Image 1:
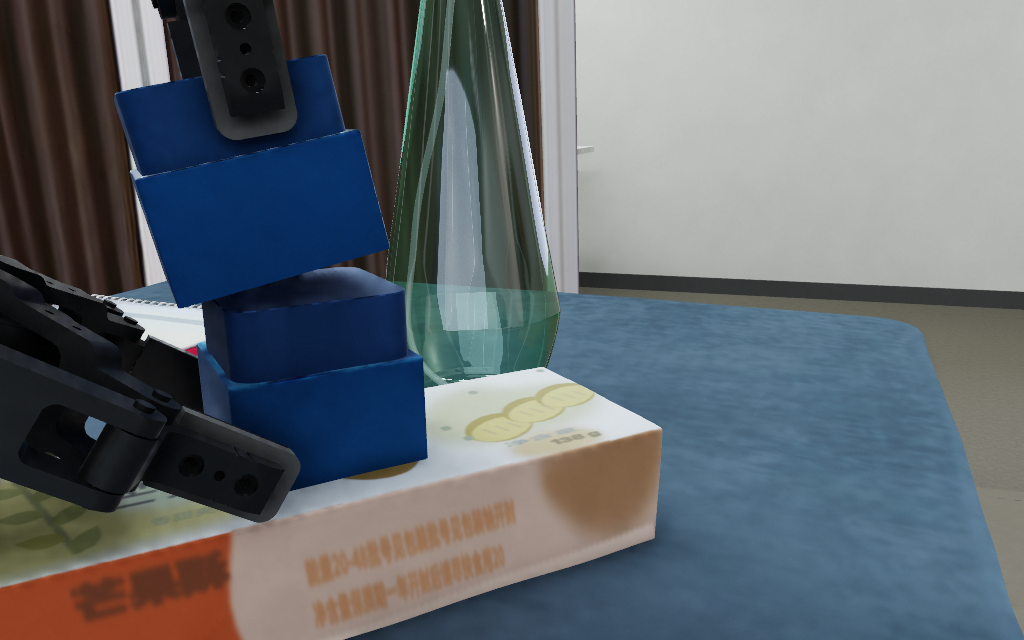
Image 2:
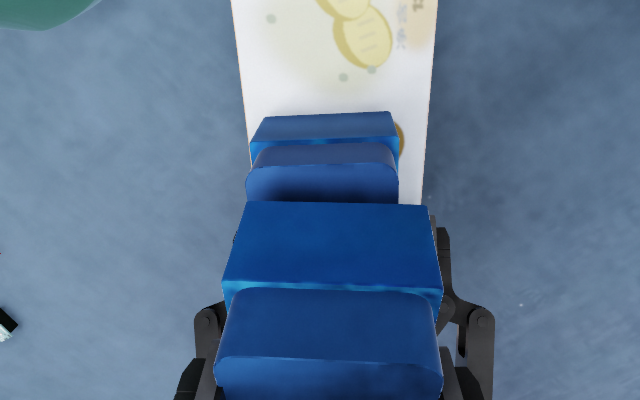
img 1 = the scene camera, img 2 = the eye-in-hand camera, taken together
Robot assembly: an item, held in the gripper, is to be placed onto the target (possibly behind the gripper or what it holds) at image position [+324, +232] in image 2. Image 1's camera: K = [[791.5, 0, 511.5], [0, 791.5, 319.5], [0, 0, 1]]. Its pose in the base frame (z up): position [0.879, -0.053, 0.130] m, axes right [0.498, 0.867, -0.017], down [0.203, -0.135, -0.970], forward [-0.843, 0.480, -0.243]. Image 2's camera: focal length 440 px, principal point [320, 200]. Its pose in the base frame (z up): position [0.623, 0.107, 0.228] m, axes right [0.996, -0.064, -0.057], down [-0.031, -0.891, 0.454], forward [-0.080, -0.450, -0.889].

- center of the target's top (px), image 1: [299, 286]
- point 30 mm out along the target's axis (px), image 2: [319, 277]
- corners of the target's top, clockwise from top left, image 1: [194, 281], [354, 265], [413, 290], [227, 314]
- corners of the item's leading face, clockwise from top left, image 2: [244, 199], [428, 204], [408, 320], [262, 314]

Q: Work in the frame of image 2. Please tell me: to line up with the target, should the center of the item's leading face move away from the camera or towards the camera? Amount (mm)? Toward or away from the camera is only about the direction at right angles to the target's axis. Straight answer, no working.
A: towards, 9 mm

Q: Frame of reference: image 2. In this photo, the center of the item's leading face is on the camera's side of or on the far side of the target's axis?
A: far side
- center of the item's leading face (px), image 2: [335, 266]

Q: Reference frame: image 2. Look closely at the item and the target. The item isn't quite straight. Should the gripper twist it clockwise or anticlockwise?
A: anticlockwise

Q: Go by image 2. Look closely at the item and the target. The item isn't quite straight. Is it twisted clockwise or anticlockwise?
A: clockwise
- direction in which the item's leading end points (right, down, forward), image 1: [0.19, 0.93, 0.31]
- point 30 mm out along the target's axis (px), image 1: [292, 198]
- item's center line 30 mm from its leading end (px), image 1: [244, 172]
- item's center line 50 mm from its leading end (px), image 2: [329, 387]
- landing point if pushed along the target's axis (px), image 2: [335, 252]
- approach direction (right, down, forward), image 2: [0.06, -0.45, 0.89]

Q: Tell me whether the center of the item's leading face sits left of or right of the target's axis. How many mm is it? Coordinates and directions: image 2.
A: right, 5 mm

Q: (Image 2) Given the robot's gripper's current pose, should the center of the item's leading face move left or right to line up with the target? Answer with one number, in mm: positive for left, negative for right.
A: 5

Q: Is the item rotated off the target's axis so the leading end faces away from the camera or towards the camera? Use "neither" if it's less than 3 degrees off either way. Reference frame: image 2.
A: towards

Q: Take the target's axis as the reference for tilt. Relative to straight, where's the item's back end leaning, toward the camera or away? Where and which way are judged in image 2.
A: It's leaning away from the camera.
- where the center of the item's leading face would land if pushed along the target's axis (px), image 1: [274, 291]
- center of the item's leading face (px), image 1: [271, 262]

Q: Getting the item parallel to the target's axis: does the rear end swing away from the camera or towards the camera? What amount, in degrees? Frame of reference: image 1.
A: away, 1.5 degrees
